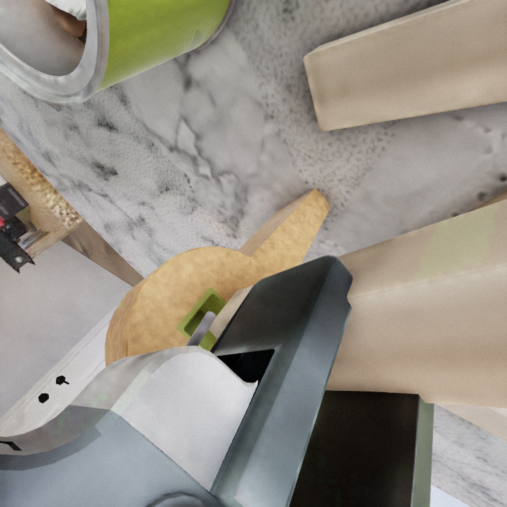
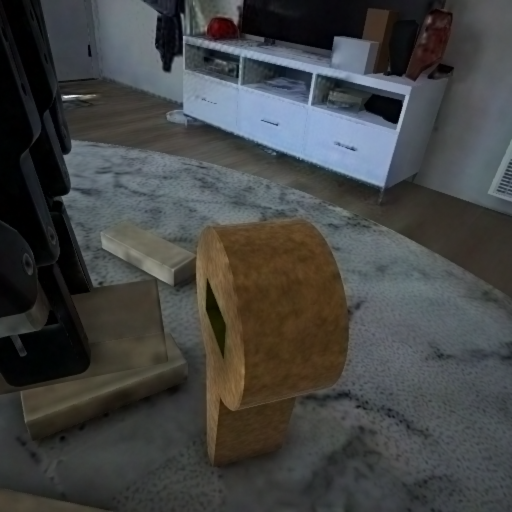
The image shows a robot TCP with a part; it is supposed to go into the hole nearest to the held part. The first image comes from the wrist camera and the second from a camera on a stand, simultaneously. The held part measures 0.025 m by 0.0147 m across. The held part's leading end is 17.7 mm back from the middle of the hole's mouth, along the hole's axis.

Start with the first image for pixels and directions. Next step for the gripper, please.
Tilt the part's back end 5° toward the camera, pivoting on its leading end. Roll it 3° counterclockwise, as seen from its back end. Shift the part 2 mm up in the image and 2 mm away from the camera. Then guide it straight in.
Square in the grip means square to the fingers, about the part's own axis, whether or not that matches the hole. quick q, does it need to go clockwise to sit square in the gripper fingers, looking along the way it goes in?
no
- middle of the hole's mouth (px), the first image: [226, 336]
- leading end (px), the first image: [250, 340]
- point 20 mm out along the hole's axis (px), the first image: [260, 331]
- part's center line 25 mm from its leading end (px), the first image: [320, 331]
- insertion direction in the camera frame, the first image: [-0.55, 0.28, 0.79]
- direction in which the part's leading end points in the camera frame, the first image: [-0.61, 0.28, 0.74]
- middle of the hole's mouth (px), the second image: [214, 316]
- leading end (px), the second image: [162, 318]
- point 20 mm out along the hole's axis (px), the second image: [155, 326]
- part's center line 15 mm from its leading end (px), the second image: [114, 326]
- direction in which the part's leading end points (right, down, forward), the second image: [0.96, -0.14, 0.24]
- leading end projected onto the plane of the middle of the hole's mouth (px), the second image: [215, 310]
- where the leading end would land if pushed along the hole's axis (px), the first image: [221, 343]
